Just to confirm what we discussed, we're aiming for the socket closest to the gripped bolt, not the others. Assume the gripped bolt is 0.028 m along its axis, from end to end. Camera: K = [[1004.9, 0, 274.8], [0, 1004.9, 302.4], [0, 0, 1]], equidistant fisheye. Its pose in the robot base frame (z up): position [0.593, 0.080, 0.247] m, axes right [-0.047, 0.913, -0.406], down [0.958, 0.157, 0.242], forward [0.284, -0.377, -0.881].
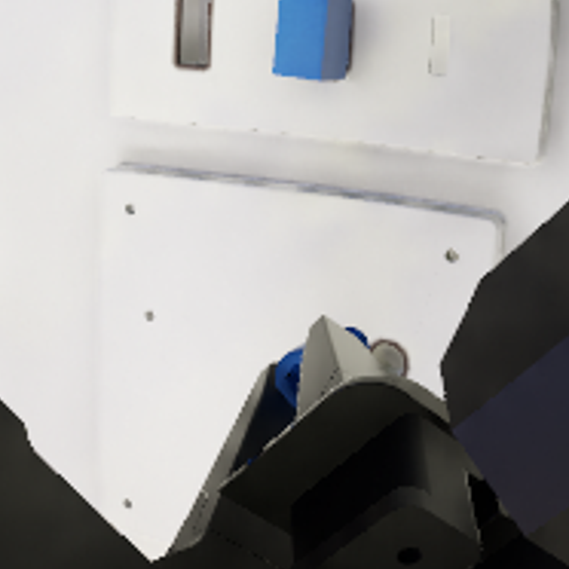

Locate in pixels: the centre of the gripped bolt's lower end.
[352, 343]
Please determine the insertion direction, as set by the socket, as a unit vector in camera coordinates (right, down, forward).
[0.41, -0.24, 0.88]
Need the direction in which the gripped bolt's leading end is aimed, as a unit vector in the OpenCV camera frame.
[0.42, -0.22, 0.88]
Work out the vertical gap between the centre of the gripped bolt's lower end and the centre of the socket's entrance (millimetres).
30.1 mm
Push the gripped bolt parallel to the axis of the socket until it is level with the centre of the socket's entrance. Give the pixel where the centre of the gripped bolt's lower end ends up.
[393, 309]
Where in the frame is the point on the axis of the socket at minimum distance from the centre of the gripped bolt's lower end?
[346, 401]
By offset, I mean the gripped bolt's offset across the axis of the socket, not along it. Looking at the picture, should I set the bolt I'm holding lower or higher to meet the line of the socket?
lower
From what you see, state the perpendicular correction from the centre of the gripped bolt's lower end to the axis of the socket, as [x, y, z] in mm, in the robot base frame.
[14.0, -0.4, 0.0]
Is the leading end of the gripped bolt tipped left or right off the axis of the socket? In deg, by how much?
Hard to tell from this view: somewhere between 17° left and 35° right. A closer look or another angle would help.
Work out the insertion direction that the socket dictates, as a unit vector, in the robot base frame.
[0.00, 0.00, -1.00]
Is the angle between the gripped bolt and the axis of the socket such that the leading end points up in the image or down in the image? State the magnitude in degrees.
Hard to tell from this view: somewhere between 33° up and 20° down. A closer look or another angle would help.
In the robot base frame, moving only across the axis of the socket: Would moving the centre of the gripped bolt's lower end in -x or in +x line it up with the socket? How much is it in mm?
+x, 14.0 mm
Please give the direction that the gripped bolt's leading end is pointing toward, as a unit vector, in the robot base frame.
[0.02, 0.01, -1.00]
